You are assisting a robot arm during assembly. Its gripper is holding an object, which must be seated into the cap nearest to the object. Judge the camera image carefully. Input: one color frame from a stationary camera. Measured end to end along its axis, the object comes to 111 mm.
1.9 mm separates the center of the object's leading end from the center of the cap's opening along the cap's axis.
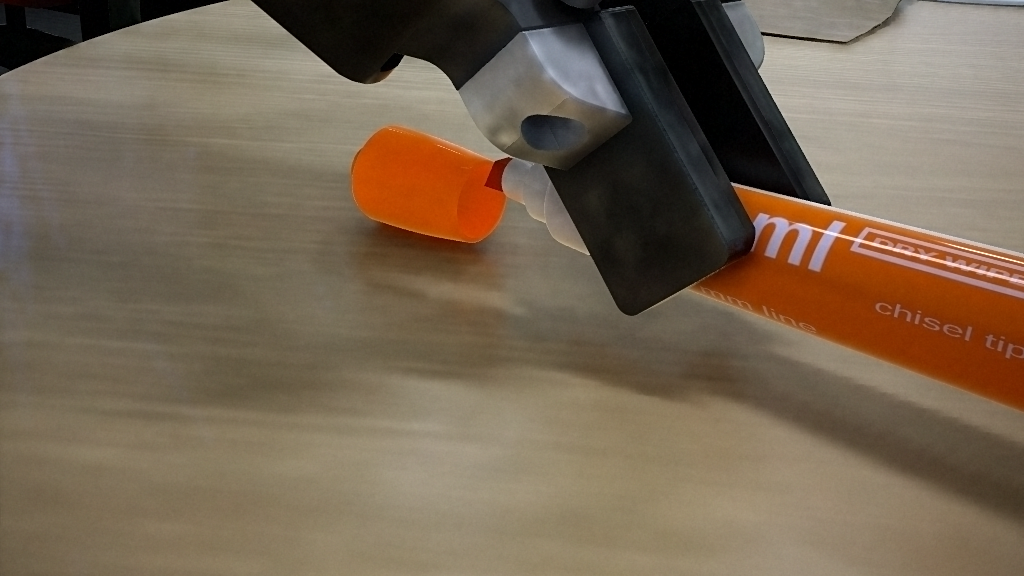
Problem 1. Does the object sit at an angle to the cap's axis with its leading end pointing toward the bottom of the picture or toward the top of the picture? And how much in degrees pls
1° up
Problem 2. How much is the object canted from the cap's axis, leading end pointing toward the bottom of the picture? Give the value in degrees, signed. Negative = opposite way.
-1
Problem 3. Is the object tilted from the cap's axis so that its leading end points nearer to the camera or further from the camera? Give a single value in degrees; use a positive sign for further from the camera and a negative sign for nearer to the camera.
5
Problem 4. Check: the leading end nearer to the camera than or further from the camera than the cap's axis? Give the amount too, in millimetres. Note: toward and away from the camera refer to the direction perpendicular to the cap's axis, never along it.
2 mm nearer
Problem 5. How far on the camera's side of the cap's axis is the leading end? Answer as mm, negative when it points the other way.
2
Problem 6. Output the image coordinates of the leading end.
(491, 175)
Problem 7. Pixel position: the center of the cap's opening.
(481, 202)
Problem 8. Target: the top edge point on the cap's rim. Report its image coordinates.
(491, 166)
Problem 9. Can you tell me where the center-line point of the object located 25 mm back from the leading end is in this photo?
(603, 210)
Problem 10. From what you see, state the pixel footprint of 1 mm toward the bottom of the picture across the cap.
5.7
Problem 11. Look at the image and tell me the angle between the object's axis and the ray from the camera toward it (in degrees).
48
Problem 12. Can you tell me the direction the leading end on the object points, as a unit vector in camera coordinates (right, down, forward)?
[-0.72, -0.29, 0.63]
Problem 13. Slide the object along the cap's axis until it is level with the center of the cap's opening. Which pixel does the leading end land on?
(482, 173)
